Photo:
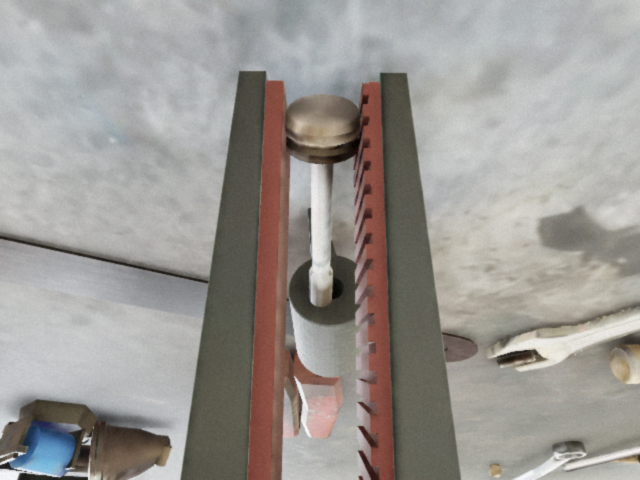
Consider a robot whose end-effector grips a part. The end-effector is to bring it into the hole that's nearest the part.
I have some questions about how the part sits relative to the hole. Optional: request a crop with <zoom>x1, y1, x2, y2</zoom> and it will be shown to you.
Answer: <zoom>240, 210, 370, 340</zoom>
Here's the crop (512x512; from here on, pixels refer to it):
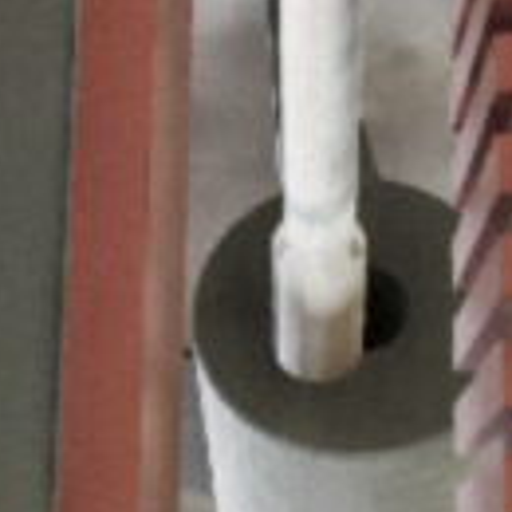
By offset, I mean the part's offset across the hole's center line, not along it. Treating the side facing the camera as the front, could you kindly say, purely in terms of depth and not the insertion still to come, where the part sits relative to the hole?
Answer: In front of it
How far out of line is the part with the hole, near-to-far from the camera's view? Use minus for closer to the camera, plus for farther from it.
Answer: -4.3 mm
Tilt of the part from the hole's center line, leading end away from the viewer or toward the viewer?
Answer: Toward
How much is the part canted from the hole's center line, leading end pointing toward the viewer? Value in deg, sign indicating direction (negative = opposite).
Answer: 7
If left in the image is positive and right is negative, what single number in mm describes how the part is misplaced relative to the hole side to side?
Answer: +2.6 mm
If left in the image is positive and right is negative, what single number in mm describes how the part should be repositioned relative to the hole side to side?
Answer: -2.6 mm
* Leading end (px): x=318, y=347
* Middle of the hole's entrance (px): x=355, y=307
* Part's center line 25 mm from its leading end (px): x=321, y=83
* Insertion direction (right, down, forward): [0.02, 0.62, 0.78]
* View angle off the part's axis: 38°
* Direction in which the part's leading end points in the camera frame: [0.00, 0.72, 0.70]
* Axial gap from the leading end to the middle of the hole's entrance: 1.6 mm
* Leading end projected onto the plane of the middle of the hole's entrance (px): x=318, y=359
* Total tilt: 7°
